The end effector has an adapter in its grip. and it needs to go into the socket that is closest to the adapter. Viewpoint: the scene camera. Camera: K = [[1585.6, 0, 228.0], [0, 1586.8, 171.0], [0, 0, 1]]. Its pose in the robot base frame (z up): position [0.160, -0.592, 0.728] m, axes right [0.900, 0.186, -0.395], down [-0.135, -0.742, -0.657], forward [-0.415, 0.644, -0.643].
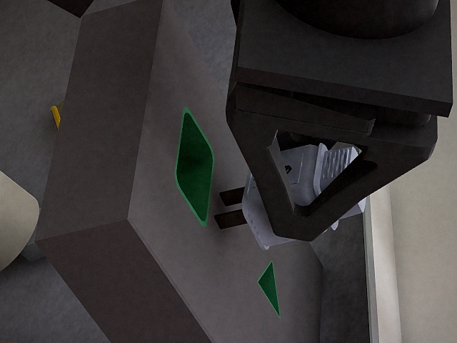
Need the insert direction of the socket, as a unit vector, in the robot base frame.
[-0.99, -0.12, 0.00]
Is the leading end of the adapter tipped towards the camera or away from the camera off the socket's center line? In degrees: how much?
away, 1°
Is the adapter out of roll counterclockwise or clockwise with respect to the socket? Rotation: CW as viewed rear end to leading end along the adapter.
clockwise
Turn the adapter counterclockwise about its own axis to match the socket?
yes
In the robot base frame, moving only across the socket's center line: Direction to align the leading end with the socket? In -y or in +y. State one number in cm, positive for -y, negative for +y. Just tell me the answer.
-0.3
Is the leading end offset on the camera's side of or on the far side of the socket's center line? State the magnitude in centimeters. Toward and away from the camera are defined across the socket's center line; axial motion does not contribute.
far side, 1.2 cm
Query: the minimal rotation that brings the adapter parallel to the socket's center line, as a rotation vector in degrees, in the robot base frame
[0, 0, 1]
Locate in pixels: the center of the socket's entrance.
(195, 166)
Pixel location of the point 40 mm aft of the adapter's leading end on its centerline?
(321, 187)
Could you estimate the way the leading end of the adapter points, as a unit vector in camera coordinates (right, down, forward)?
[-0.91, 0.22, 0.35]
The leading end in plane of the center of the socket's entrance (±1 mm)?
yes
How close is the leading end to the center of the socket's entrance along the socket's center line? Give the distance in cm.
0.1 cm
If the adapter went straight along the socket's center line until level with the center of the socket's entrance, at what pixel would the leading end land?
(217, 211)
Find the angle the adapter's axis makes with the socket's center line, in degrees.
1°
